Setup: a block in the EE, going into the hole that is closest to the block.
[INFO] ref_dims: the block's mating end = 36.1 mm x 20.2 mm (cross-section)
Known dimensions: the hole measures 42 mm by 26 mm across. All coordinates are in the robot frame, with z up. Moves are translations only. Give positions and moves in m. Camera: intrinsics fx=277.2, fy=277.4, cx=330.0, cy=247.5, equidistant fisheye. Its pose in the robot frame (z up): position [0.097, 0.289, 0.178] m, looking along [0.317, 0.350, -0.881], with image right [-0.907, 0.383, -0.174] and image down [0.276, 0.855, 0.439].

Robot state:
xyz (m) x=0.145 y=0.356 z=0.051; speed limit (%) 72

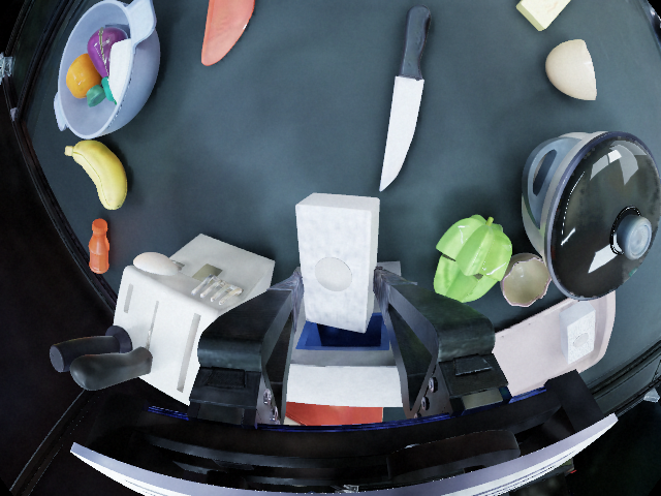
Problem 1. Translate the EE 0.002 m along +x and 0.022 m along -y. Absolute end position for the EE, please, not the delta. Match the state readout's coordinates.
x=0.147 y=0.334 z=0.051
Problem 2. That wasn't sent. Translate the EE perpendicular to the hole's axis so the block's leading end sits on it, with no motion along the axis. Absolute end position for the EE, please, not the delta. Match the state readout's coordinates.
x=0.141 y=0.357 z=0.061
